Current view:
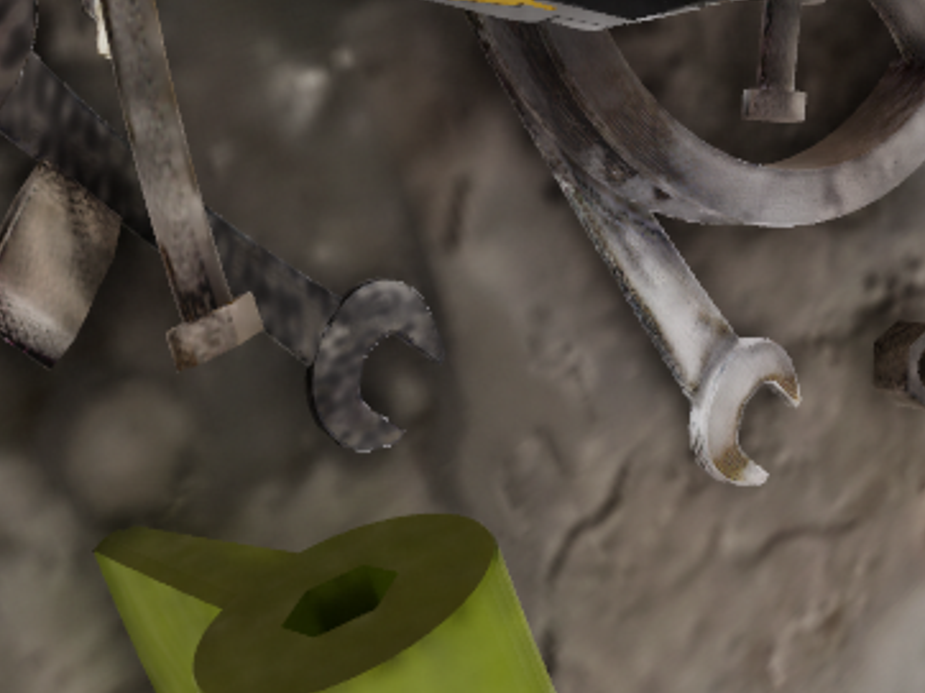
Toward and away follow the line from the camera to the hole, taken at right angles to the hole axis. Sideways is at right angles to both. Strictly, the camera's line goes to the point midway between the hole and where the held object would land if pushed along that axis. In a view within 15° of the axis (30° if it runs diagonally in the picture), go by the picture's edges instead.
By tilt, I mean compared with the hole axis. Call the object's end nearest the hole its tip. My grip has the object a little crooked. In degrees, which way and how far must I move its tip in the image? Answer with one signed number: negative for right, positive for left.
3.8°
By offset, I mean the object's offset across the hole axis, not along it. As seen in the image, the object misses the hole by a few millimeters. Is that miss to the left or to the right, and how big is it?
To the left, 3.5 mm
